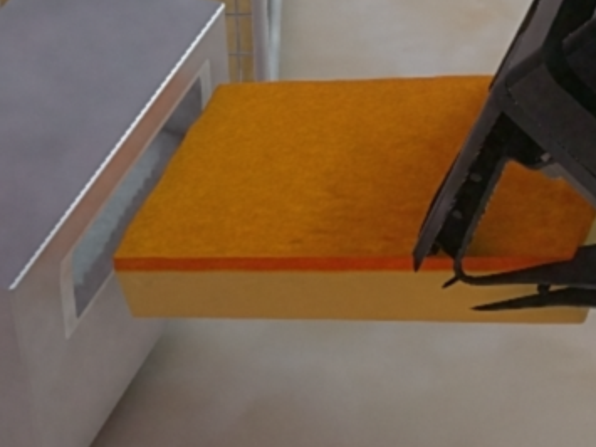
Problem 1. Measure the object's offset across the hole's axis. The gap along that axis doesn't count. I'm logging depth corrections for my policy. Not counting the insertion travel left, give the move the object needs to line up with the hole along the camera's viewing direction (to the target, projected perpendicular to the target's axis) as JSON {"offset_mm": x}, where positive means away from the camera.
{"offset_mm": -5}
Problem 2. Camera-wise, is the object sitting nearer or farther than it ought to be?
farther
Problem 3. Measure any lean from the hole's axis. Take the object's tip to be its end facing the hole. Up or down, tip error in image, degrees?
Down 12°
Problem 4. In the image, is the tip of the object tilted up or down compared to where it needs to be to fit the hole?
down
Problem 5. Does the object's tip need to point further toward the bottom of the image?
No
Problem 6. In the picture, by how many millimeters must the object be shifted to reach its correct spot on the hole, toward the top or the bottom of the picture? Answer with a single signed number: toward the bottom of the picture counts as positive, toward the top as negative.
+1 mm
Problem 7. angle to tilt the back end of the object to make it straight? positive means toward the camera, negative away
-10°
